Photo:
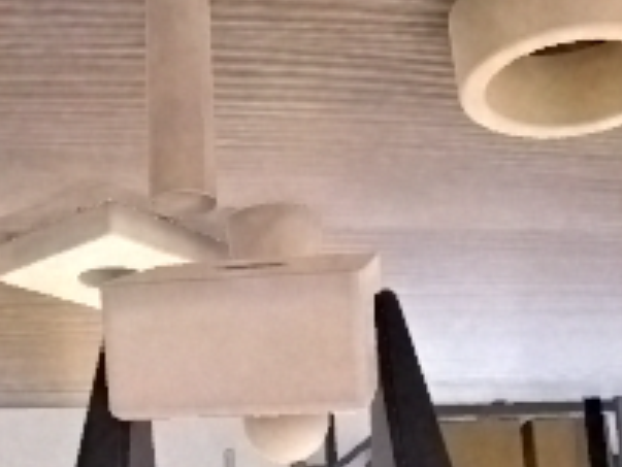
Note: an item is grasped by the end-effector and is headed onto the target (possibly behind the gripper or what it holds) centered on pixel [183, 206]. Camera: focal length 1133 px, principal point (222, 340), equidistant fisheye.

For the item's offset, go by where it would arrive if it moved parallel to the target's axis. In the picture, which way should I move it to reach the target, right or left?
left
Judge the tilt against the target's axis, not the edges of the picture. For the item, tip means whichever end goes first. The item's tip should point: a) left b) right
b
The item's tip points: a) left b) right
a
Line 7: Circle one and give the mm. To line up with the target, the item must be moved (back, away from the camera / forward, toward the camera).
Back, away from the camera, 2.5 mm
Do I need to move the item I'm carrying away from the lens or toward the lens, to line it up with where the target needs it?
I need to move it away from the lens.
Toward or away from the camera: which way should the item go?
Away from the camera
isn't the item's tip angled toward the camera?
yes
